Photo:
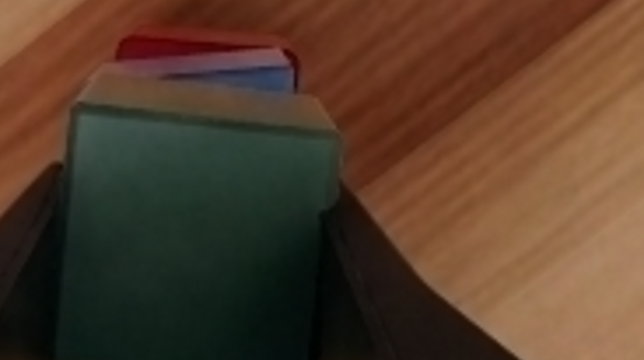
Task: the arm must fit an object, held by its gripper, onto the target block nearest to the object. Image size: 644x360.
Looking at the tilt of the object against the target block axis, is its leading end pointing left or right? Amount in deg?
1 degree left
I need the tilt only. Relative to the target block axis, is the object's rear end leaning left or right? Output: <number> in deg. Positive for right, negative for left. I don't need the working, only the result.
1
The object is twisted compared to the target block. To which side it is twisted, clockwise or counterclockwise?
Clockwise
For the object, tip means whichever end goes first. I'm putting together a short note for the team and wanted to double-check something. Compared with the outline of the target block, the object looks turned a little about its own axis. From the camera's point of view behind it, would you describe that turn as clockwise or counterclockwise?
Clockwise
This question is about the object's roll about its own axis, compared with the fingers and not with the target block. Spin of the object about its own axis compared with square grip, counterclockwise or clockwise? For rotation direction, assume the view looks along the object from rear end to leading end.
Clockwise
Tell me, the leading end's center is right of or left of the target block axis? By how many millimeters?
0.2 mm right
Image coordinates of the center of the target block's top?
(194, 181)
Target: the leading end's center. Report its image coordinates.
(195, 194)
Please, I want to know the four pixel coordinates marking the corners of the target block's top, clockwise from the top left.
(79, 81), (293, 64), (312, 282), (96, 296)
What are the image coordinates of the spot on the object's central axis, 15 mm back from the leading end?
(193, 222)
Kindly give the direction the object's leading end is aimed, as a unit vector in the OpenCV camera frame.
[0.05, 0.00, 1.00]
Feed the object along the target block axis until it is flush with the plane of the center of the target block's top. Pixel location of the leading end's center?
(196, 182)
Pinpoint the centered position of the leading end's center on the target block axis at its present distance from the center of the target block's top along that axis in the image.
(193, 193)
